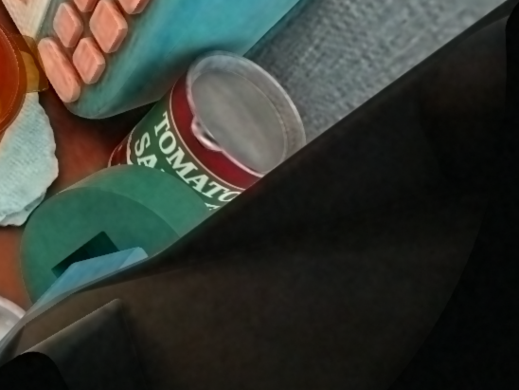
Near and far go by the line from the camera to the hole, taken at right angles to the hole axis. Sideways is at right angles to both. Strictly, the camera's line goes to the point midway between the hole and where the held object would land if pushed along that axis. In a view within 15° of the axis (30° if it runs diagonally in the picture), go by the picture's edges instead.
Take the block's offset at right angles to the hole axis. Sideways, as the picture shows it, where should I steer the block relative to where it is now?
Further left
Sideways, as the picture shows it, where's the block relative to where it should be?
Too far right
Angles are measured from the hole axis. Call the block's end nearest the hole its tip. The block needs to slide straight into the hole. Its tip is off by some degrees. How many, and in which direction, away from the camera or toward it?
20 degrees, toward the camera.
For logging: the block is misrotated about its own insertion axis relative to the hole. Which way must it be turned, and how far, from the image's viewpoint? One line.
counterclockwise 10 degrees
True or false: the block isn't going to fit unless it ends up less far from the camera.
False
